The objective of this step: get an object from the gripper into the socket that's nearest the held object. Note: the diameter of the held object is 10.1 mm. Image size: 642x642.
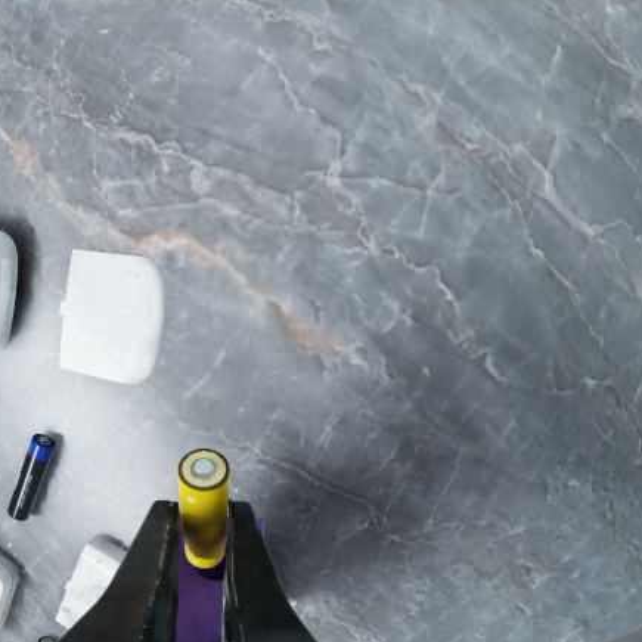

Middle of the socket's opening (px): (217, 557)
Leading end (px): (205, 552)
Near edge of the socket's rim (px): (218, 580)
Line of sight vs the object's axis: 23°
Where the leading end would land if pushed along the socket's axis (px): (205, 558)
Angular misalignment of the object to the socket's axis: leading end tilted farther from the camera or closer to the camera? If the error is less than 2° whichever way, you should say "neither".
Farther
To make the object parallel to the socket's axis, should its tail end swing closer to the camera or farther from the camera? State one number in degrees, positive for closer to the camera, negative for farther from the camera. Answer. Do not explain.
-8
